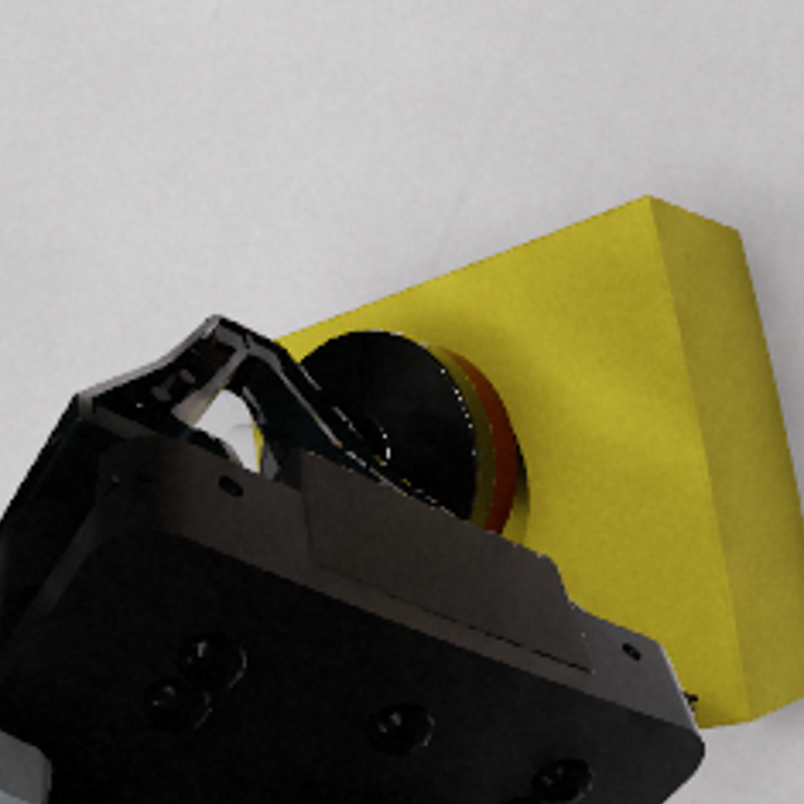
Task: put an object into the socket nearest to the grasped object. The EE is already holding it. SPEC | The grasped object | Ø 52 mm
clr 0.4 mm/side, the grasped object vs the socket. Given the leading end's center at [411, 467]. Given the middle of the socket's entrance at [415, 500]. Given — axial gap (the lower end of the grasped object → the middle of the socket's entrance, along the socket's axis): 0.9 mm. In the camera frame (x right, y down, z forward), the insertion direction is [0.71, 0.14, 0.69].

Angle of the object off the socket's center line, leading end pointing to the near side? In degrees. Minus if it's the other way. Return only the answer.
-1
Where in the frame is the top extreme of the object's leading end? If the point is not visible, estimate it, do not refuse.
[410, 343]
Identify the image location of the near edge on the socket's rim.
[529, 500]
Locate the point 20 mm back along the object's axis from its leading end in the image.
[346, 467]
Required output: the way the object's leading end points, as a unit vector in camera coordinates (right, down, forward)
[0.69, 0.14, 0.71]
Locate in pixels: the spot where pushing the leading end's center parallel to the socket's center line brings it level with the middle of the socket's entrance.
[413, 467]
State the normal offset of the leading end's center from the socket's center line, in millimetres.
6.5
